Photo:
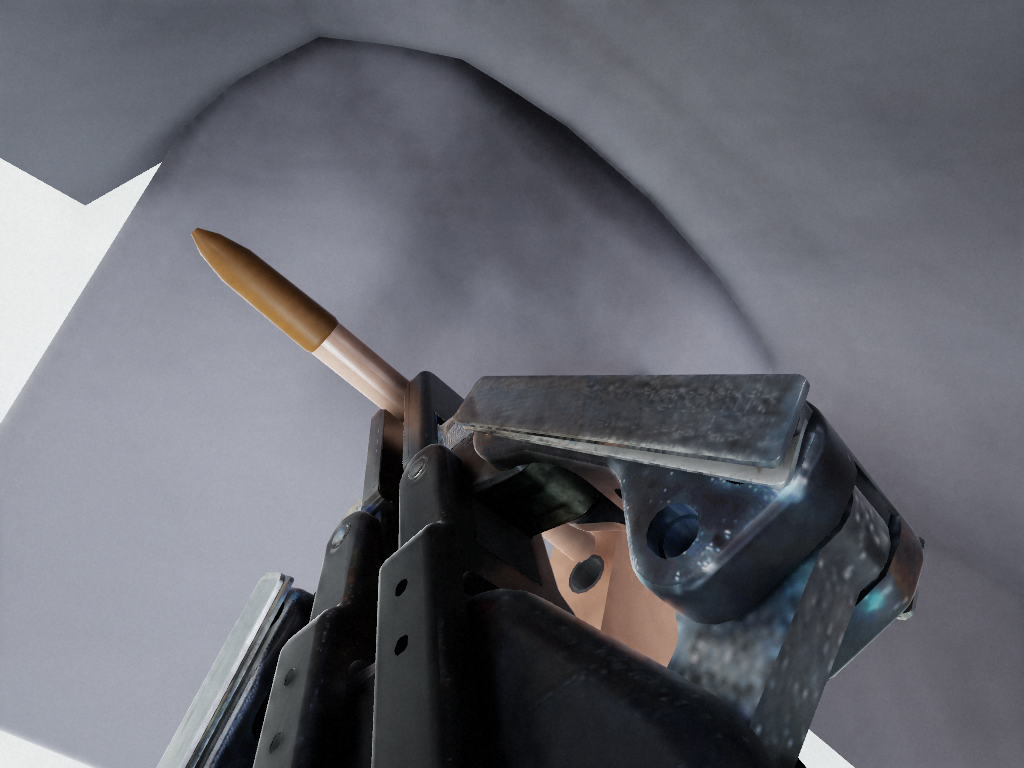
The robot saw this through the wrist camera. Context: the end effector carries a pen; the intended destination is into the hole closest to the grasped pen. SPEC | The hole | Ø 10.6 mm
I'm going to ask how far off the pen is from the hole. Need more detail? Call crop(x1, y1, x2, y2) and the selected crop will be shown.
crop(530, 490, 640, 600)
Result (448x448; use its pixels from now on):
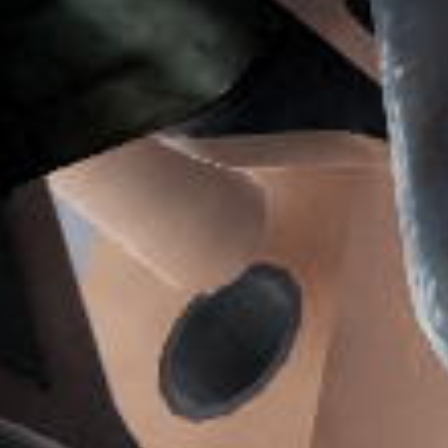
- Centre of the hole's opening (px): x=228, y=340
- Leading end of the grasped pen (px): x=225, y=239
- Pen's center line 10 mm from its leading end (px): x=132, y=164
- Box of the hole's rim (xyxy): [171, 276, 287, 406]
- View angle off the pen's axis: 53°
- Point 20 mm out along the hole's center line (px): x=51, y=174
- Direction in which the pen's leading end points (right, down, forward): [0.69, 0.63, 0.36]
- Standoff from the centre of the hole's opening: 5.7 mm
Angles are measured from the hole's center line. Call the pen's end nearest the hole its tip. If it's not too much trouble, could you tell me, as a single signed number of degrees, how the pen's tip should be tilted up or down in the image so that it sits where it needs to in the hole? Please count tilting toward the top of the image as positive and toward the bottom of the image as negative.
-4°
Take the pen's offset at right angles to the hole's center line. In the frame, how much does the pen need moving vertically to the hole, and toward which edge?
5.0 mm, toward the bottom edge
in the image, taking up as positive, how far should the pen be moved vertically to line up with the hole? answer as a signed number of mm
-5.0 mm
